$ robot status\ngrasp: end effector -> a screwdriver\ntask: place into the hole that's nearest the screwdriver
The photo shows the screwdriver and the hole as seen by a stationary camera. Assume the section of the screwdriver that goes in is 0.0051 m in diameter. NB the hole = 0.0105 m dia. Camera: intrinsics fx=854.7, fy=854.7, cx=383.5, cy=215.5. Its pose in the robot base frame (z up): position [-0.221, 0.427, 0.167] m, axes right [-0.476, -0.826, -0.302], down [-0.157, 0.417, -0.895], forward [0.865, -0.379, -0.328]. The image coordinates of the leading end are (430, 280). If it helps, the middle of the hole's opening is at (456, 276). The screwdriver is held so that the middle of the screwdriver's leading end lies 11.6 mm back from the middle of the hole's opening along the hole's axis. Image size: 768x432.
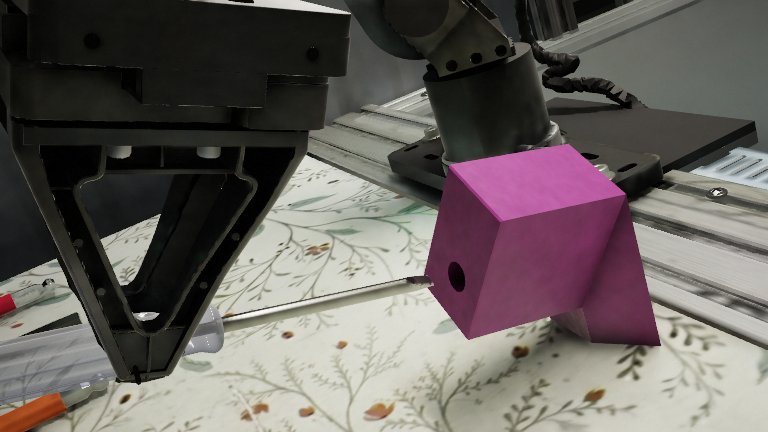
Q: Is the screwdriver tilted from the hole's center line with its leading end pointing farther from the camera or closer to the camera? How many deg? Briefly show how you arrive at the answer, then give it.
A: If it were straight, the screwdriver would be seen about 61° from end-on
It's seen about 62° from end-on
Its tail end leans 62 - 61 = 1° farther from the camera, so its leading end points closer to the camera
Answer: Closer, 1°
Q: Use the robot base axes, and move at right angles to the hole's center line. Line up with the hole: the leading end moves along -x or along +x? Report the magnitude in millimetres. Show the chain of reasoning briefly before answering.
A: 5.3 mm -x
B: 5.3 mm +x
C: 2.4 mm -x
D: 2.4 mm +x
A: Move down in the image ≈ 1.0 mm, along [-0.34, 0.24, -0.91]
Move farther from the camera ≈ 2.9 mm, along [0.94, 0.09, -0.33]
x: 1.0 × -0.34 + 2.9 × 0.94 = 2.4 mm
Answer: D
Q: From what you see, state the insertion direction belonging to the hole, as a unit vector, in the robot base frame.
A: [0.00, -0.97, -0.26]
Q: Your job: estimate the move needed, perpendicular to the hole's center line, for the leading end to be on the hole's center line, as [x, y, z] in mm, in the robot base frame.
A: [2.4, 0.5, -1.8]
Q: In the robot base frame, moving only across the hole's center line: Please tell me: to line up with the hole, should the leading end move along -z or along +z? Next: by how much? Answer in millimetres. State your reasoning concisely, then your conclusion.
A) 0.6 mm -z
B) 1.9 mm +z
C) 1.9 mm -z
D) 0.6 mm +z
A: Move down in the image ≈ 1.0 mm, along [-0.34, 0.24, -0.91]
Move farther from the camera ≈ 2.9 mm, along [0.94, 0.09, -0.33]
z: 1.0 × -0.91 + 2.9 × -0.33 = -1.9 mm
Answer: C
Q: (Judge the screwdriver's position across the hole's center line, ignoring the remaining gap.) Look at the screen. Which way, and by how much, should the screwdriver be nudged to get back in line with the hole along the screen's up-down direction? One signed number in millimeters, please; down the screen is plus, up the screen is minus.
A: +1.0 mm
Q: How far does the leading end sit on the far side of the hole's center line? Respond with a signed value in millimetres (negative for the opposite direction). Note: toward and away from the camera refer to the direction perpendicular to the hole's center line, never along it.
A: -2.9
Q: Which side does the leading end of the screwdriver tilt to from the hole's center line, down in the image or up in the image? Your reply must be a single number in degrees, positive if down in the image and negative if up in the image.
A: 1
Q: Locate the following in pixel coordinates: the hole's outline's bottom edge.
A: (460, 292)
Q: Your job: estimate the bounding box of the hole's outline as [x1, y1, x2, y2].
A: [448, 261, 465, 292]
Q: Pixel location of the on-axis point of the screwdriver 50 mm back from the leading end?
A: (286, 311)
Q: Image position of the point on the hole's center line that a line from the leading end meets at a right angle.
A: (427, 284)
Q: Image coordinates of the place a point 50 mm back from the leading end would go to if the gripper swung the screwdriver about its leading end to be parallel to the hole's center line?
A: (287, 315)
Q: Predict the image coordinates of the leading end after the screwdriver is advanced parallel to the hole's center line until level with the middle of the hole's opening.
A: (460, 272)
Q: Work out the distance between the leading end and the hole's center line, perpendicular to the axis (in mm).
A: 3.0 mm
